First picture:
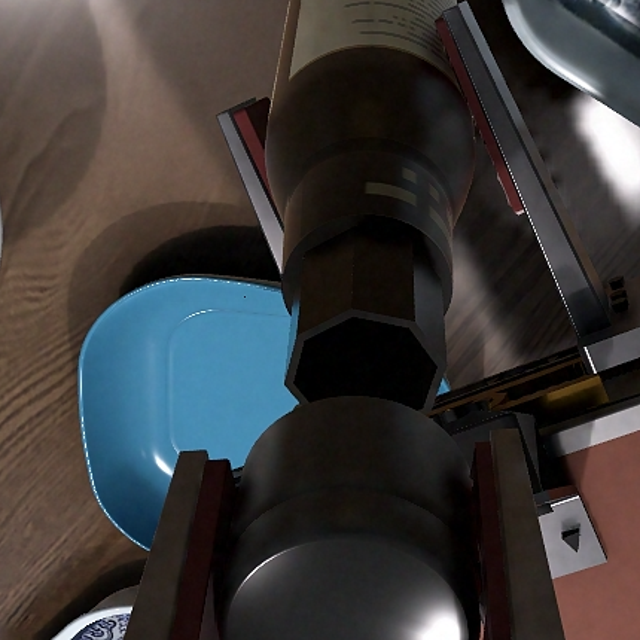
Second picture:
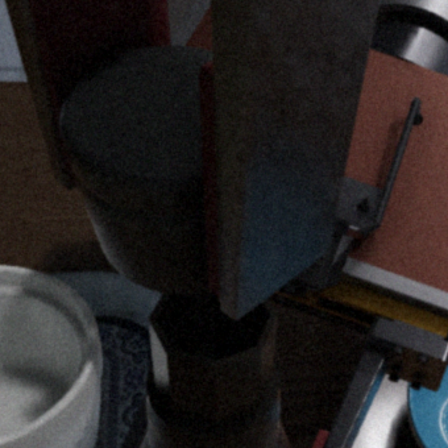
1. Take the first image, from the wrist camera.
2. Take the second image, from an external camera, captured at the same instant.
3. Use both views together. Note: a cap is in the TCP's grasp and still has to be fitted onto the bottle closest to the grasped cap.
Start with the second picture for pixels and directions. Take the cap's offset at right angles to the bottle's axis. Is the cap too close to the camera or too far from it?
Too close
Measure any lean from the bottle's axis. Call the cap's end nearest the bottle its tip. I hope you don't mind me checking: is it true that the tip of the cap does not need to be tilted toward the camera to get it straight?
No
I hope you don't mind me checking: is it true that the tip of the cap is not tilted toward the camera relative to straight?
Yes
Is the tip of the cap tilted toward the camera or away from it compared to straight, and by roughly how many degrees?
Away from the camera, 6°
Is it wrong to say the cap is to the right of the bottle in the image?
Yes
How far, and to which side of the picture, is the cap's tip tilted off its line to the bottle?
6° to the right
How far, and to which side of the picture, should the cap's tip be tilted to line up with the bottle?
6° to the left
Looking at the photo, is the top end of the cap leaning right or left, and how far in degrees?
Left, 6°
